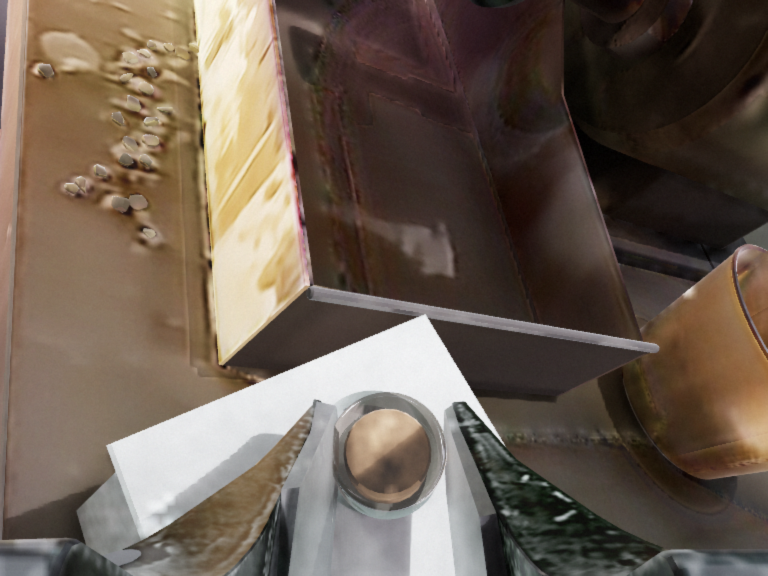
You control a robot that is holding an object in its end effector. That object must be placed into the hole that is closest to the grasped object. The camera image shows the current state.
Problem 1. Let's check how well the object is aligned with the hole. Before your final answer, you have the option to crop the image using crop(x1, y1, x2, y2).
crop(280, 306, 550, 576)
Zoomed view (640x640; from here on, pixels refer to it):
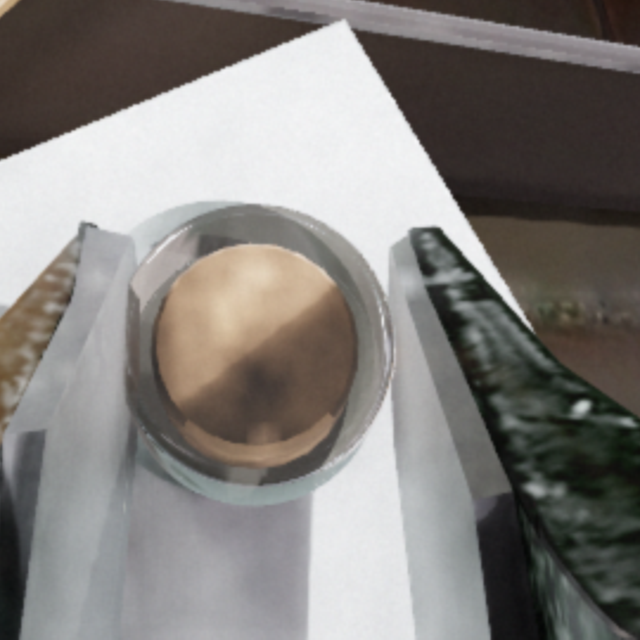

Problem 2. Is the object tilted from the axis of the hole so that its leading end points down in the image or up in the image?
up

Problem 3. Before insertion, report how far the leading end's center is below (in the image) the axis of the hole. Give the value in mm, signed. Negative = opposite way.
4.0

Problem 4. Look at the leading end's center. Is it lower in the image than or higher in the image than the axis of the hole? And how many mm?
lower, 4.0 mm

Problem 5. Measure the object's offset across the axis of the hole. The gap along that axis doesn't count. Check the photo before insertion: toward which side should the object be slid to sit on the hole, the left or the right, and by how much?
The left, 1.7 mm

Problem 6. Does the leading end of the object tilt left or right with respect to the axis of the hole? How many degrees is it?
right, 10.7°

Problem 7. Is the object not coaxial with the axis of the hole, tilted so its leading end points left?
no

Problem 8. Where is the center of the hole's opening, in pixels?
(228, 341)

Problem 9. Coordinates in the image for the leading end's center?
(253, 372)

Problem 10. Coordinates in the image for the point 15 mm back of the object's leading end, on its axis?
(255, 342)

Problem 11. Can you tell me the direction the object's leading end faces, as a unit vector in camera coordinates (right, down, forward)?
[-0.01, 0.41, 0.91]

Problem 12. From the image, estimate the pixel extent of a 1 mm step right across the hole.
9.9

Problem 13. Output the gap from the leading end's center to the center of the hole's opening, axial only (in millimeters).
3.7 mm

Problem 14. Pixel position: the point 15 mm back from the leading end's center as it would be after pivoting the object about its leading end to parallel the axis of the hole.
(286, 324)

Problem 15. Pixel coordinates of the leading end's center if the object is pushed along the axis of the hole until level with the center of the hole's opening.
(245, 383)
